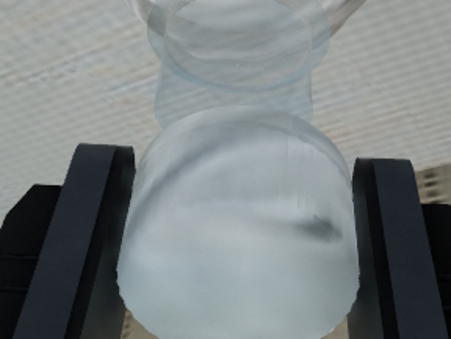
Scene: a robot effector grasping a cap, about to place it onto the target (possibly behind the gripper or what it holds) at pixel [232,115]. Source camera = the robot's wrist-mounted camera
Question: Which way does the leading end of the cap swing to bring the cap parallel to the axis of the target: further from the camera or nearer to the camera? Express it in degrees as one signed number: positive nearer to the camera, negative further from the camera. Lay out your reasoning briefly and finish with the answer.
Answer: If it were straight, the cap would be seen about 60° from end-on
It's seen about 46° from end-on
Its back end leans 60 - 46 = 14° nearer to the camera, so its leading end points further from the camera
So: +14
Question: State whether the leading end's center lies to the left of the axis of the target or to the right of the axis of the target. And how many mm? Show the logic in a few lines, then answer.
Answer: Leading end at [243, 191], target at [232, 115]
Gap along the axis ≈ 14.9 mm
Pushed straight on, it lands at [248, 105]
Its miss has a component of 14.8 px to the right
Scale that way ≈ 6.42 px/mm
Offset = 14.8 / 6.42 = 2.3 mm
So: right, 2.3 mm
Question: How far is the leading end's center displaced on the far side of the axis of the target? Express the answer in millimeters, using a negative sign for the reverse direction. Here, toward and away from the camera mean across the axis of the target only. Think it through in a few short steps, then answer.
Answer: Leading end at [243, 191], target at [232, 115]
Gap along the axis ≈ 14.9 mm
Pushed straight on, it lands at [248, 105]
Its miss has a component of 10.9 px nearer to the camera
Scale that way ≈ 3.8 px/mm
Offset = 10.9 / 3.8 = 2.9 mm
So: -2.9
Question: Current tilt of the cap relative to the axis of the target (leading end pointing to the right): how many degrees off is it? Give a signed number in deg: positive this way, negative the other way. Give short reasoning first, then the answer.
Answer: Leading end at [243, 191]
10 mm back along its center line: [241, 248]
If it were straight, that would be at [239, 260]
The difference has a component of 1.0 px to the right
At about 7.71 px/mm, that's 1.0 / 7.71 = 0.1 mm
Its back end leans asin(0.1 / 10) = 1° that way, so its leading end points to the left
So: -1
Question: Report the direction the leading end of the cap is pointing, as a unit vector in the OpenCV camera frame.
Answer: [0.01, -0.52, 0.86]
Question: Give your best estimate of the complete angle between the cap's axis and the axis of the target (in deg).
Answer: 15°
